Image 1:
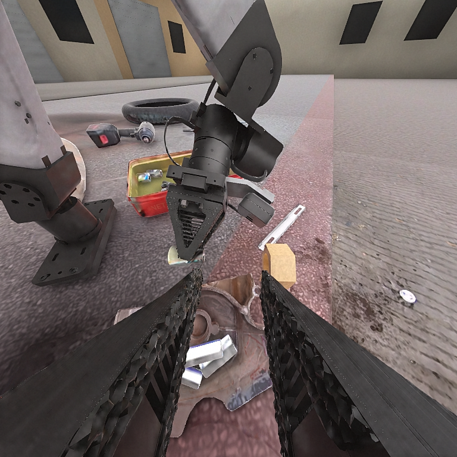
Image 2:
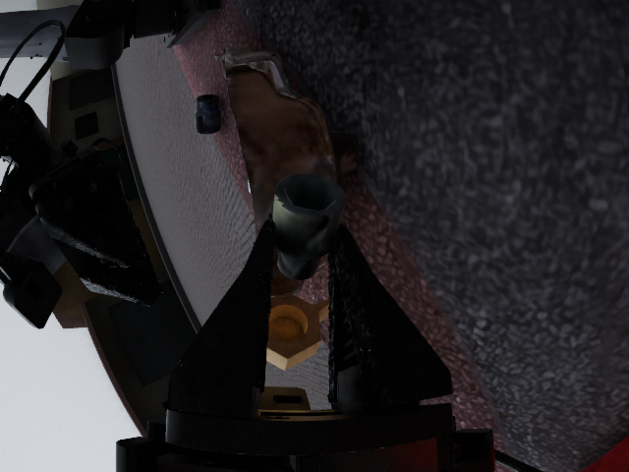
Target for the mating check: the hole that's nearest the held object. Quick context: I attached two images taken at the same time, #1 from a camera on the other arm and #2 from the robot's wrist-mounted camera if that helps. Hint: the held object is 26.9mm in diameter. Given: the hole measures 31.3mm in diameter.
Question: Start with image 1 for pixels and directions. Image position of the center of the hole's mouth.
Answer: (265, 265)
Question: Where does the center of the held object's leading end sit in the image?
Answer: (203, 256)
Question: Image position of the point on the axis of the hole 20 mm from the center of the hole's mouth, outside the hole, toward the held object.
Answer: (250, 265)
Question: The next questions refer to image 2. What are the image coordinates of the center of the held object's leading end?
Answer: (297, 264)
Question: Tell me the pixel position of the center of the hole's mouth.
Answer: (286, 322)
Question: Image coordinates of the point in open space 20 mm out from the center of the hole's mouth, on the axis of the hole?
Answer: (288, 309)
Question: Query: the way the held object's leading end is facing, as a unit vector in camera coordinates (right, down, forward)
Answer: [-0.15, 0.70, 0.70]
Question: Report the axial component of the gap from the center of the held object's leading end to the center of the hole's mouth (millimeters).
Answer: 82.2 mm
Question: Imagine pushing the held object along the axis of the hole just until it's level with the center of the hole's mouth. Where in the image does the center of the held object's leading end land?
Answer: (285, 334)
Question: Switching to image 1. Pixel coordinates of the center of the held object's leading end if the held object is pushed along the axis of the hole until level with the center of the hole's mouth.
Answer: (266, 257)
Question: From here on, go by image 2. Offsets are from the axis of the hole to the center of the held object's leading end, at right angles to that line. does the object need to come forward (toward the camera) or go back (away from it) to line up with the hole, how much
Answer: back, 9.8 mm
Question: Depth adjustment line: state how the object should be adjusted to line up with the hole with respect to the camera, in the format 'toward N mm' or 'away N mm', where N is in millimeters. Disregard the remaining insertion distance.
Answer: away 9.8 mm
